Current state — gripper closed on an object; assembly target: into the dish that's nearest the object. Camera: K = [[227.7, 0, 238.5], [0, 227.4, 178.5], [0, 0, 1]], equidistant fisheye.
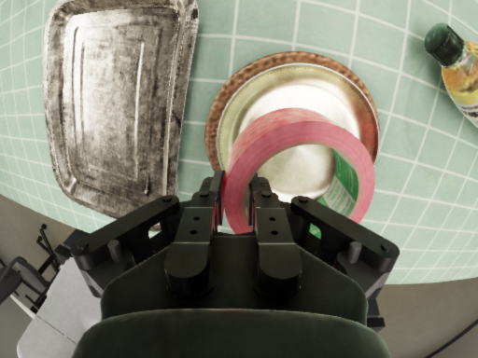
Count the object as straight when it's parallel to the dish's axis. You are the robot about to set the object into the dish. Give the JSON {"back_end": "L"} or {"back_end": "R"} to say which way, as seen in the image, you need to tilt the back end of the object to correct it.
{"back_end": "L"}
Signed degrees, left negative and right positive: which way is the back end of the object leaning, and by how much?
+9°
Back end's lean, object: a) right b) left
a
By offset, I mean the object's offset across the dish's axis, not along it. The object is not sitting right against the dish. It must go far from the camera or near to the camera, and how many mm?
Near to the camera, by 11.5 mm.
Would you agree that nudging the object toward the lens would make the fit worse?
No
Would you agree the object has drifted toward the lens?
No
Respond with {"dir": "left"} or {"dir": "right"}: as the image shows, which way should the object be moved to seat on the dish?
{"dir": "right"}
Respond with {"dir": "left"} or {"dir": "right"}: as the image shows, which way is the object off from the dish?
{"dir": "left"}
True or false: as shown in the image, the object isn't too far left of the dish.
False
